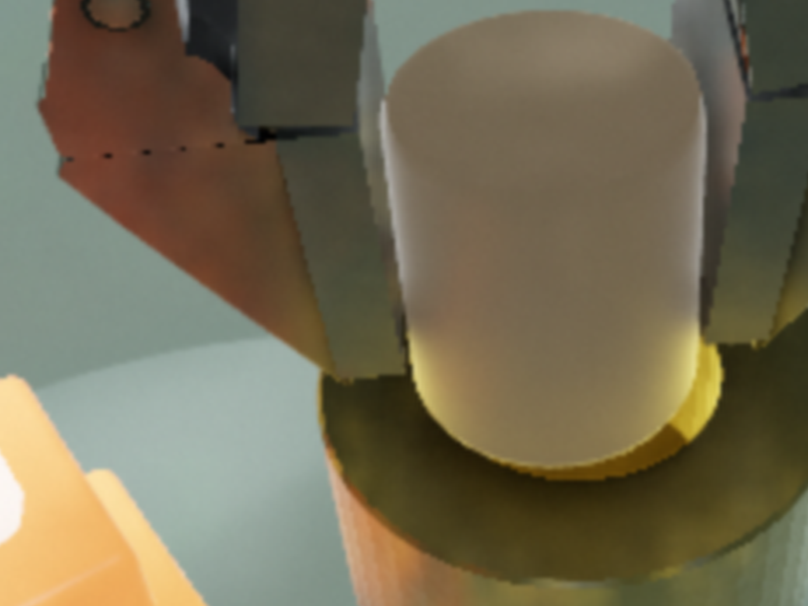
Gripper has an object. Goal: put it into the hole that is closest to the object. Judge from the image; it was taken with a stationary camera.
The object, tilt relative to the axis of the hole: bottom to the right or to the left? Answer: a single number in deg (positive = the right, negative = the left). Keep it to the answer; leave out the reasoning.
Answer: +1

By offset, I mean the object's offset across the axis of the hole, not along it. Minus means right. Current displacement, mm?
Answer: 2.3 mm

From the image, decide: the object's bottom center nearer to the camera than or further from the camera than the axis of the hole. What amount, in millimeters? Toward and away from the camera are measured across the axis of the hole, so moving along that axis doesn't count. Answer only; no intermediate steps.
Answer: nearer, 1.3 mm

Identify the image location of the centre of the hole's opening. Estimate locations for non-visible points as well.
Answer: (578,370)

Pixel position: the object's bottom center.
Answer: (555,369)

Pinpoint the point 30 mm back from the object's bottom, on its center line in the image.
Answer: (544,124)

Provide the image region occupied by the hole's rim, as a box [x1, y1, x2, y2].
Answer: [436, 274, 720, 479]

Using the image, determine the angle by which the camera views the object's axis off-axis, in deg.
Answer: 44°

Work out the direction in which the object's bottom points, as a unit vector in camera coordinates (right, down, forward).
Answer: [0.01, 0.78, 0.62]

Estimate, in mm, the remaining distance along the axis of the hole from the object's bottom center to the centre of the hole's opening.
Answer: 1.7 mm

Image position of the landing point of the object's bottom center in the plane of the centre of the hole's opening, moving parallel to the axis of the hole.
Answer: (555,380)

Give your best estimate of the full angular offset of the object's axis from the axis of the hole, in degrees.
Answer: 1°
